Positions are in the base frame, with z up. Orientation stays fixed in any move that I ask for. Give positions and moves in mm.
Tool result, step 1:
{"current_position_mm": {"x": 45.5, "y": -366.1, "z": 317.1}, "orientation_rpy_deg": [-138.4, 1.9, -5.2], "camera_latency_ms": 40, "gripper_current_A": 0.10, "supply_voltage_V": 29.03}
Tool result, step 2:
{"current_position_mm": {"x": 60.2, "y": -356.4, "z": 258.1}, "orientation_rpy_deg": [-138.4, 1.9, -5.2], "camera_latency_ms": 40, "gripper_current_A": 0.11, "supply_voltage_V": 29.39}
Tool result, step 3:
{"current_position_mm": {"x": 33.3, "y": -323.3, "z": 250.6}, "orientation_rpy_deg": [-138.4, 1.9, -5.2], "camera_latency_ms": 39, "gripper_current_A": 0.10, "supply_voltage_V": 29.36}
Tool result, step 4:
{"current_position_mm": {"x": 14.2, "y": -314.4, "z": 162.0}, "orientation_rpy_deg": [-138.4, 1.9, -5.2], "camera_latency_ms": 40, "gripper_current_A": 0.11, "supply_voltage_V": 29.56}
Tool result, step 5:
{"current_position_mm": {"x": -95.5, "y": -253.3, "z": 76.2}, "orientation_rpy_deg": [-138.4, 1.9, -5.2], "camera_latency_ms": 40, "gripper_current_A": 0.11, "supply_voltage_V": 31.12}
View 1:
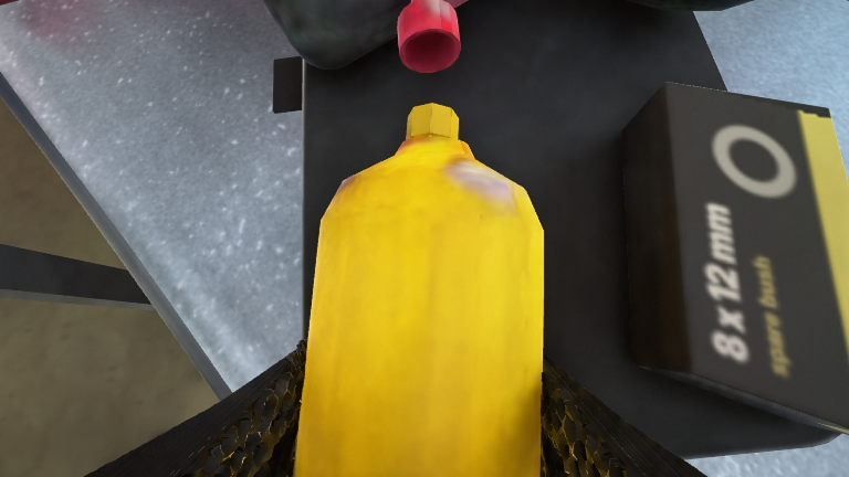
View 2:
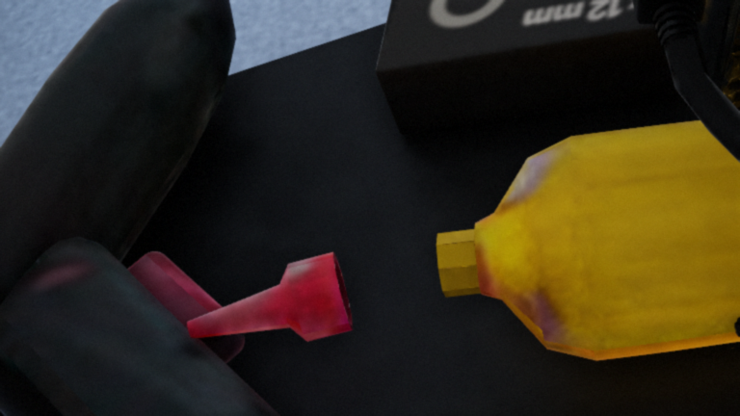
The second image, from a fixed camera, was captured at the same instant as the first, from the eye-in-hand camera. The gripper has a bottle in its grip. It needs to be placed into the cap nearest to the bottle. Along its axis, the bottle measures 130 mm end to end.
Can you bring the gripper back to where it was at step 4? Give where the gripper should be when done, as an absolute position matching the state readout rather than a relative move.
{"x": 14.2, "y": -314.4, "z": 162.0}

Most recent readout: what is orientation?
[-138.4, 1.9, -5.2]
